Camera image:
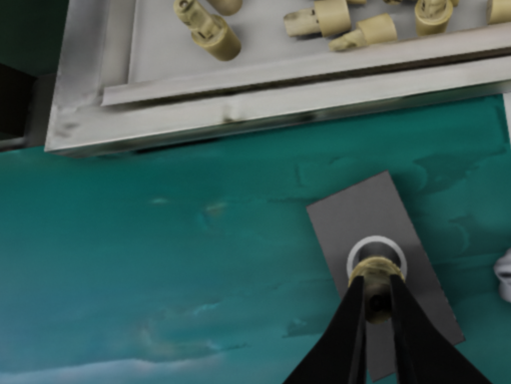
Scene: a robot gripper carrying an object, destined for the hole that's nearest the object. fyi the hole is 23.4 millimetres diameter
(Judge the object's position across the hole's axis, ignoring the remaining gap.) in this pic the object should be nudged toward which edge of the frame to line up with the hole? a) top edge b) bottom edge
a
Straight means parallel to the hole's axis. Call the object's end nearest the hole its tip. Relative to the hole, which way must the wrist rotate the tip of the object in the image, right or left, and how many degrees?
Right, 5 degrees
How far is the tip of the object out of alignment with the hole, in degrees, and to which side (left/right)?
5 degrees, left
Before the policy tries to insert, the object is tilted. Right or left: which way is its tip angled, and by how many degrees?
Left, 5 degrees
